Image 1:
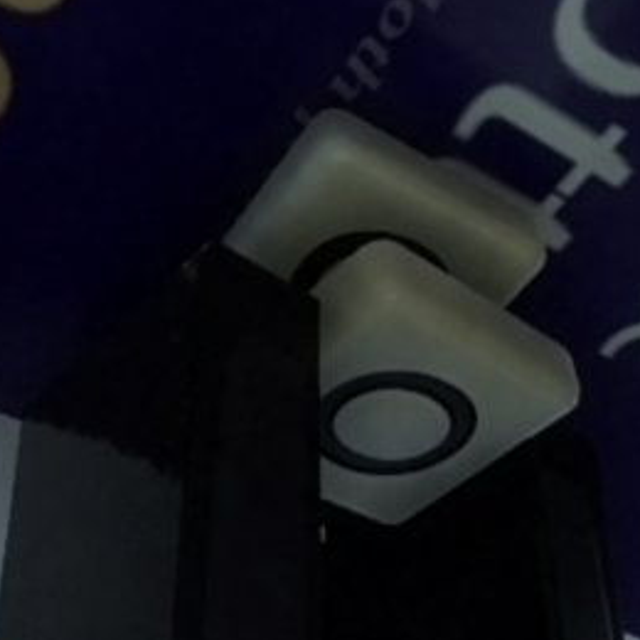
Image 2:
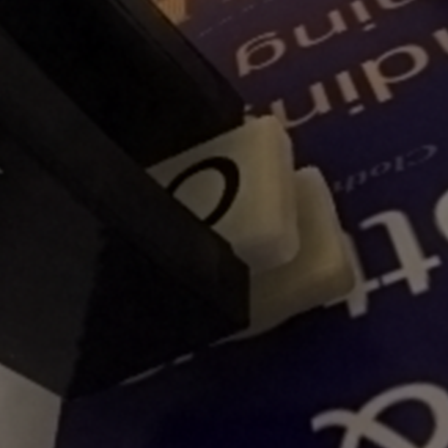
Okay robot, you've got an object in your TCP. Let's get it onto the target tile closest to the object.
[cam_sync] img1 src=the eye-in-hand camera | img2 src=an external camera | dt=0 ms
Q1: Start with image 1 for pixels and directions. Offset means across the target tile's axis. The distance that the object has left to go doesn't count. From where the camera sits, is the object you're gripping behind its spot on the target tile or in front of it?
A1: Behind
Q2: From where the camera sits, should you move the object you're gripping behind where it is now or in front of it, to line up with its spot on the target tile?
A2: In front
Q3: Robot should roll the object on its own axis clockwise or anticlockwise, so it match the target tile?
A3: anticlockwise
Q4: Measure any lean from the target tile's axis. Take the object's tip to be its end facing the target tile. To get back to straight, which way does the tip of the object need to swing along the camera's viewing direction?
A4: Away from the camera
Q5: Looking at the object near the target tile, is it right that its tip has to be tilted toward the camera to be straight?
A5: No
